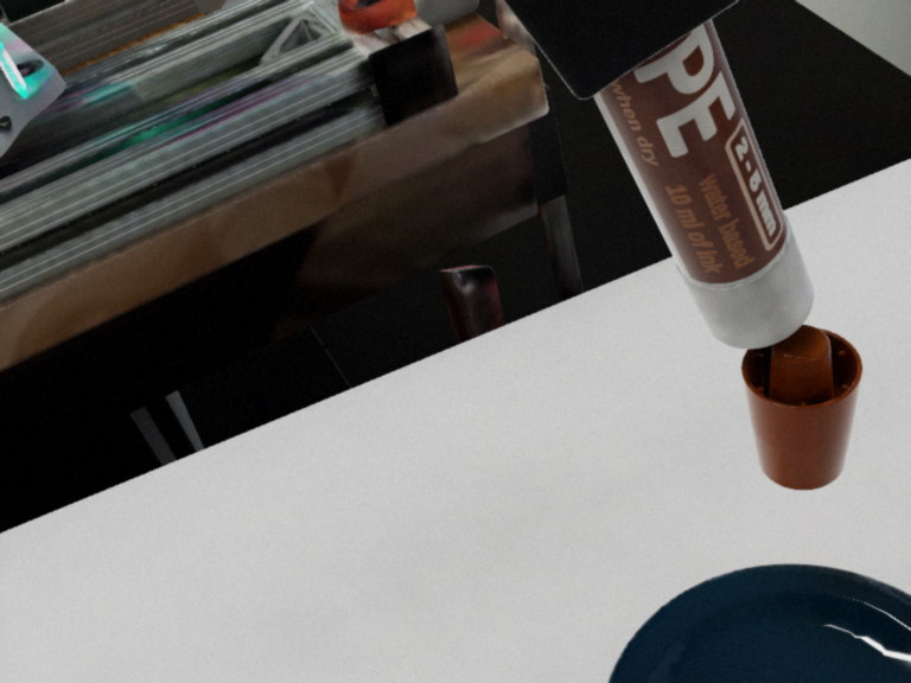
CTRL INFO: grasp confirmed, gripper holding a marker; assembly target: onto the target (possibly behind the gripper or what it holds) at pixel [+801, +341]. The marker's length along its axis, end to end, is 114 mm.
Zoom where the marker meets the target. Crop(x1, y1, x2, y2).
crop(590, 160, 870, 440)
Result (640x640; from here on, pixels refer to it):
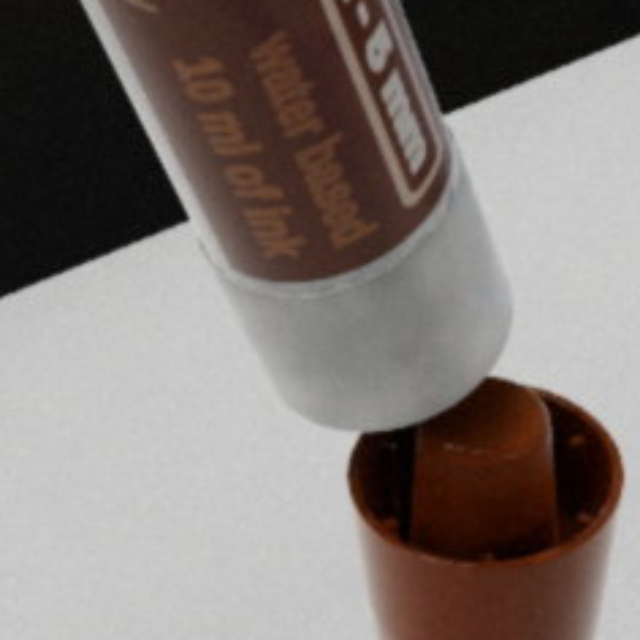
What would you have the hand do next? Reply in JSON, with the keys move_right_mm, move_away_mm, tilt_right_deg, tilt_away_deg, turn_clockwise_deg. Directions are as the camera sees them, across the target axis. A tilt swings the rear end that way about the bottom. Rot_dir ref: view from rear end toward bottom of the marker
{"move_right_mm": 6.5, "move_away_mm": -6.2, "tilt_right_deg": 13, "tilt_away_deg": 10, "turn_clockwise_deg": 0}
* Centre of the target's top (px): (483, 413)
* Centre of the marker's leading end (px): (385, 330)
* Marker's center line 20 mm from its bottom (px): (307, 150)
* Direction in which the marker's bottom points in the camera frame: [0.44, 0.57, 0.70]
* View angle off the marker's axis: 40°
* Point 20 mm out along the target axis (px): (482, 190)
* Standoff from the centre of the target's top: 2 mm
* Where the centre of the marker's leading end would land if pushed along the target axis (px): (386, 355)
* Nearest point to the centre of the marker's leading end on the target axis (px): (483, 388)
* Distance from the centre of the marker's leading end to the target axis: 9 mm
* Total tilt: 16°
